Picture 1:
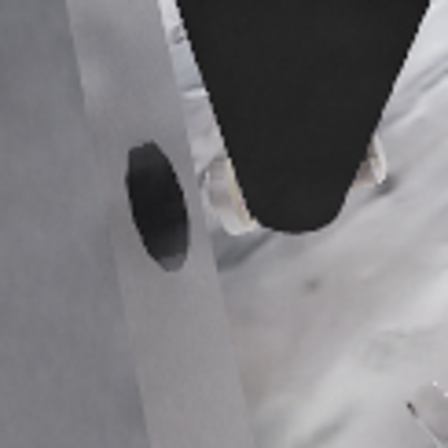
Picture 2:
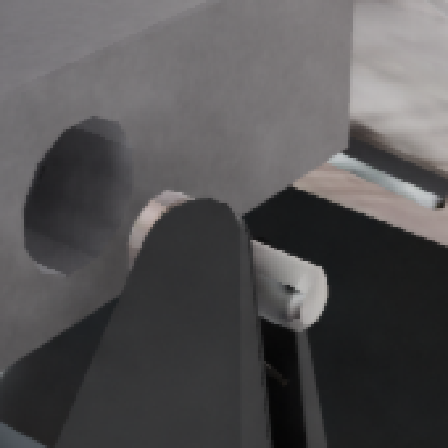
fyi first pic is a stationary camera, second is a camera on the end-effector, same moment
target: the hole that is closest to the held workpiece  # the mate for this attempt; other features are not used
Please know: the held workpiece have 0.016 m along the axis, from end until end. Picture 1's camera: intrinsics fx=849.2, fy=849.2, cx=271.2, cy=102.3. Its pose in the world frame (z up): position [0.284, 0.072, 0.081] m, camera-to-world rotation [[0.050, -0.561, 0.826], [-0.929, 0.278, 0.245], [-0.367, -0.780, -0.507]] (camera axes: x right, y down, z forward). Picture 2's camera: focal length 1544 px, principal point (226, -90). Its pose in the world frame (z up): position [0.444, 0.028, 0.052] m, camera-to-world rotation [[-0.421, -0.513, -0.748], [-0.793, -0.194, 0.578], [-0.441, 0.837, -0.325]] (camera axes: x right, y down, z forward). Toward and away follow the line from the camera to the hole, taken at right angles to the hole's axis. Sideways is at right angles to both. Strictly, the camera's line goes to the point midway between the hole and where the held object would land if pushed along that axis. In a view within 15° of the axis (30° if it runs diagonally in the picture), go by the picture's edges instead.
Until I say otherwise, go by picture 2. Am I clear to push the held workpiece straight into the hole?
Yes. It's lined up and straight, so guide it straight in.
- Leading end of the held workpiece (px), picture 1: (213, 197)
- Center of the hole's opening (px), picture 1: (159, 204)
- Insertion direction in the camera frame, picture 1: [-0.93, 0.28, 0.24]
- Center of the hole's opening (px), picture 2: (80, 196)
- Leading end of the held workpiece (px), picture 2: (145, 231)
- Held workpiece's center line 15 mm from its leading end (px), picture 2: (304, 298)
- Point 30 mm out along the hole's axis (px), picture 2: (404, 328)
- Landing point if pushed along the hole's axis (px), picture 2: (89, 208)
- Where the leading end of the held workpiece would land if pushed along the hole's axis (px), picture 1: (155, 213)
